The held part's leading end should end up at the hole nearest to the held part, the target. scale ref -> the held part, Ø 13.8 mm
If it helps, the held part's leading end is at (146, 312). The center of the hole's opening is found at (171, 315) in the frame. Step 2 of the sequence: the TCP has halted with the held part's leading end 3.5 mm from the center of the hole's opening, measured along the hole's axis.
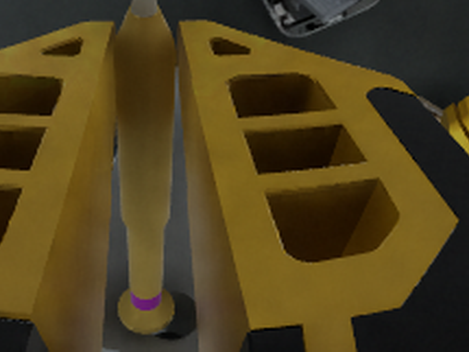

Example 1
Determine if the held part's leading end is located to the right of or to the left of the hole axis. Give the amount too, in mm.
6 mm left
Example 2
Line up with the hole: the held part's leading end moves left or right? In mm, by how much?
6 mm right
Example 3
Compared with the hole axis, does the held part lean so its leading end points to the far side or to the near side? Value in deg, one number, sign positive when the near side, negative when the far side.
4
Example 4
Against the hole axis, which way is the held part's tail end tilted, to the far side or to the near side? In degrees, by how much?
4 degrees to the far side
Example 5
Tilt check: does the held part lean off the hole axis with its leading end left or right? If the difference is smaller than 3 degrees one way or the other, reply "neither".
neither
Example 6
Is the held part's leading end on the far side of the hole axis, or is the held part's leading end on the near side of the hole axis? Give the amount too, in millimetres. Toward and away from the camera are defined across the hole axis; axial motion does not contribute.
1 mm to the near side
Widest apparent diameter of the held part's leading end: 56 px
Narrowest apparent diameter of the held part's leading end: 45 px
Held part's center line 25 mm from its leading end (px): (145, 269)
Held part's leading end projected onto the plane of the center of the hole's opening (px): (146, 316)
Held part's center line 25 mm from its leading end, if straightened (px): (145, 276)
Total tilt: 4 degrees
